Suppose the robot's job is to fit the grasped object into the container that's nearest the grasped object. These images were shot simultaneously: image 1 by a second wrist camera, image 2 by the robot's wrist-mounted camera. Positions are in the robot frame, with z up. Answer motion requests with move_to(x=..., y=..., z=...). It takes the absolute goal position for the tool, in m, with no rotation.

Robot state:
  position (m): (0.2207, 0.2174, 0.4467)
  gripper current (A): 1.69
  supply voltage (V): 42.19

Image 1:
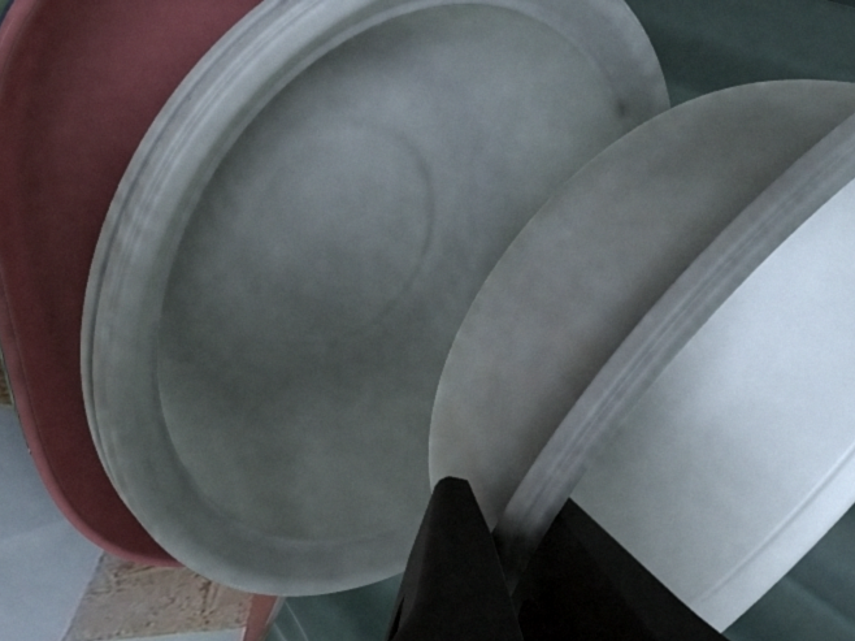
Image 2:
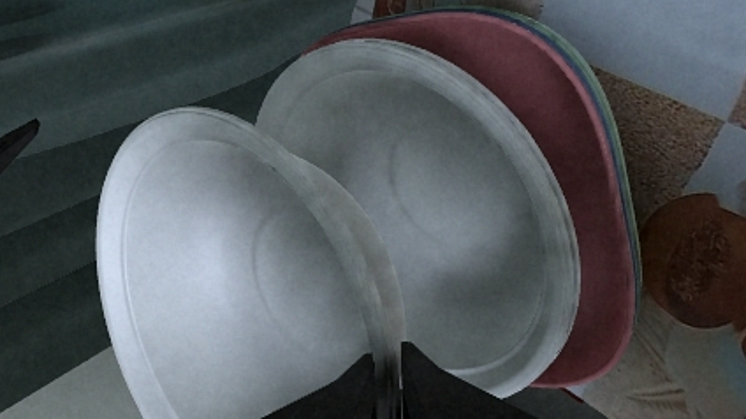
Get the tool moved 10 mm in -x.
move_to(x=0.2107, y=0.2174, z=0.4467)
